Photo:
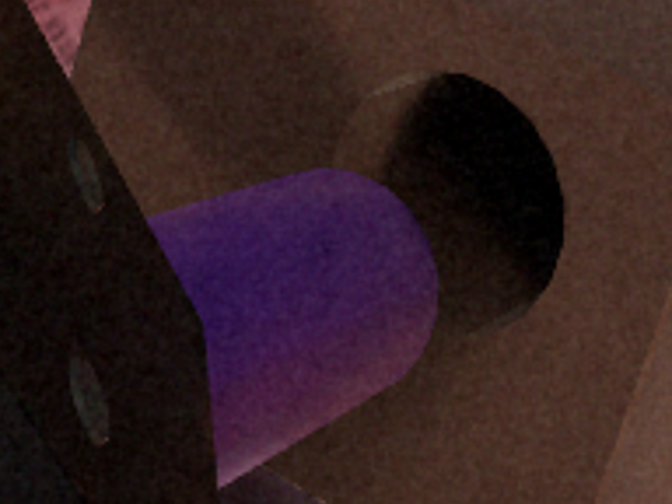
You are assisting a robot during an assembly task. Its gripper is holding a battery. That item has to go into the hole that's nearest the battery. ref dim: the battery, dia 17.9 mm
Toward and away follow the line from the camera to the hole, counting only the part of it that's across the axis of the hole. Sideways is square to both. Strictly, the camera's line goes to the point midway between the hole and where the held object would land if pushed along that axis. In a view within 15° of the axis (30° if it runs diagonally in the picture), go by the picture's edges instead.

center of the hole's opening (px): [443, 204]
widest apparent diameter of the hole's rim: 271 px
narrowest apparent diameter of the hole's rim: 226 px
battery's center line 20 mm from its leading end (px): [218, 333]
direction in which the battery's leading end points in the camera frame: [0.33, 0.04, 0.94]
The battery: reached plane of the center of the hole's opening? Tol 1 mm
no
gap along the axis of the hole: 8.7 mm
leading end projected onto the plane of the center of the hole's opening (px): [392, 256]
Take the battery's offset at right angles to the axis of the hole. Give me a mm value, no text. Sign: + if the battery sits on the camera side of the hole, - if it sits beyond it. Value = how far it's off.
-6.5
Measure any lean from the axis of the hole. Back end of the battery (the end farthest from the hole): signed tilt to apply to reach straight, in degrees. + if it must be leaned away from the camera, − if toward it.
10°
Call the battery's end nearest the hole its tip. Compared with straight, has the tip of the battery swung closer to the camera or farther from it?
farther
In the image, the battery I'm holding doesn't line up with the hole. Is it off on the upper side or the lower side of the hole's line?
lower
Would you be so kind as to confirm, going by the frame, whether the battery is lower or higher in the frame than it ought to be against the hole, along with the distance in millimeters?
Lower, 2.2 mm
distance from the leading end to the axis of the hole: 6.8 mm
